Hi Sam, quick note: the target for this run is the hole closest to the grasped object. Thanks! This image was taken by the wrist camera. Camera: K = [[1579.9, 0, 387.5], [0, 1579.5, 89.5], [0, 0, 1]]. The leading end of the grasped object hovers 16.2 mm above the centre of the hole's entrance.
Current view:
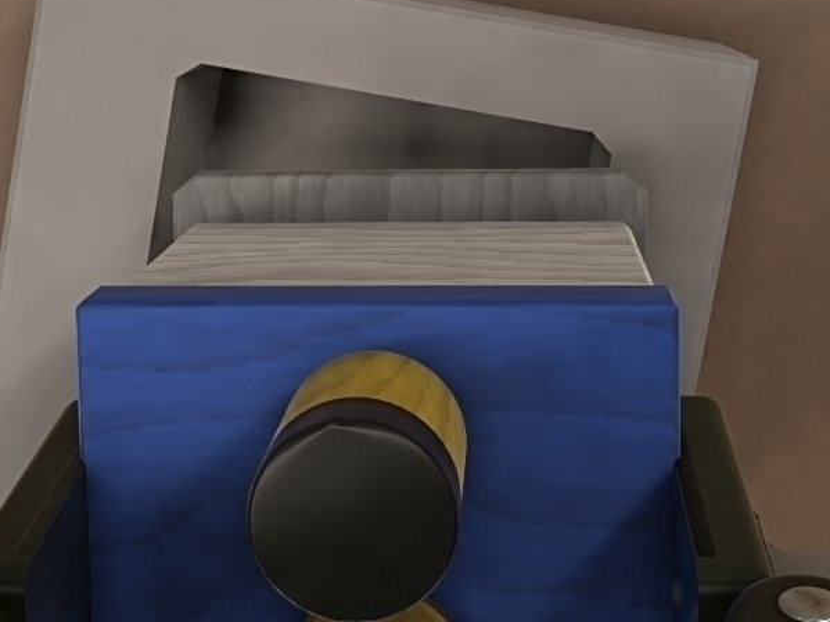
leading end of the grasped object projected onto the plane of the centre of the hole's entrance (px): (419, 385)
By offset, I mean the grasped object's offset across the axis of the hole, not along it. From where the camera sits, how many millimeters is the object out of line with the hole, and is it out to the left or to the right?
10.4 mm, to the right
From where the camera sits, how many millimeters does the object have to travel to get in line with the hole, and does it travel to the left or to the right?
10.4 mm, to the left
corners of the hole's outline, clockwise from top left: (178, 59), (615, 135), (529, 603), (106, 521)
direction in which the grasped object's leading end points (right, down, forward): [0.08, -0.09, 0.99]
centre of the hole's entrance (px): (355, 333)
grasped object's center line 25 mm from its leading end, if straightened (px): (399, 487)
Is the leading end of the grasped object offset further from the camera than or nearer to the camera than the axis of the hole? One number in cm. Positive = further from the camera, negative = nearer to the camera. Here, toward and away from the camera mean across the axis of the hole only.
0.44
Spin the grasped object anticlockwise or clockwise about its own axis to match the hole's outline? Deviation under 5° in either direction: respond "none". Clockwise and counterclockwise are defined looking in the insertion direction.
clockwise
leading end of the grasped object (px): (412, 420)
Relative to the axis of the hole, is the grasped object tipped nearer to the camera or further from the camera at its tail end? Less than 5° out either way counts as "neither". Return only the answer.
neither
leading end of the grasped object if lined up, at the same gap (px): (342, 364)
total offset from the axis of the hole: 1.13 cm
